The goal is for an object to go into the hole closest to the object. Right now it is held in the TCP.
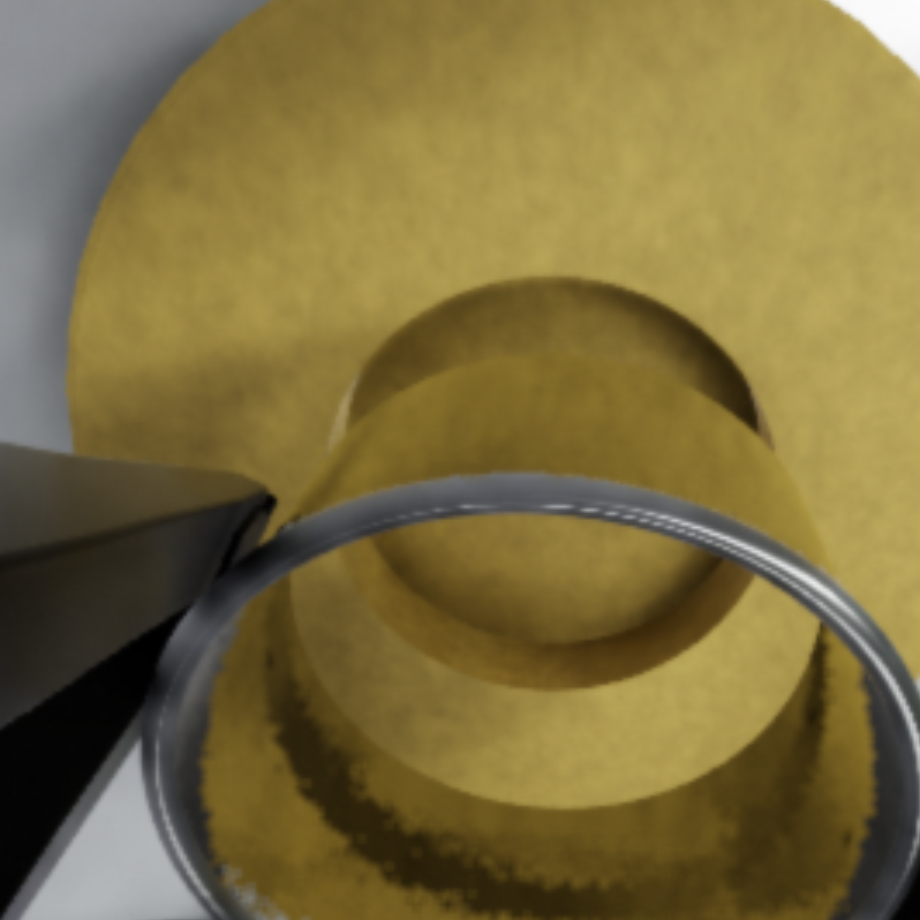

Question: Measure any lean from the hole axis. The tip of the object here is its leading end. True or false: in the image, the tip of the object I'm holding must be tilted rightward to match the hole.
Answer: False
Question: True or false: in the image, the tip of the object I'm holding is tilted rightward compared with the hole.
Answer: True
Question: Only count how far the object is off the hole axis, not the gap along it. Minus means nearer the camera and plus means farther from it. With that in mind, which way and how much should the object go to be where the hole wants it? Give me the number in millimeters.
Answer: -1 mm
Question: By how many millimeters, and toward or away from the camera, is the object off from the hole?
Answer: 1 mm away from the camera.
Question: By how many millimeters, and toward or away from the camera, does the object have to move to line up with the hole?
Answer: 1 mm toward the camera.
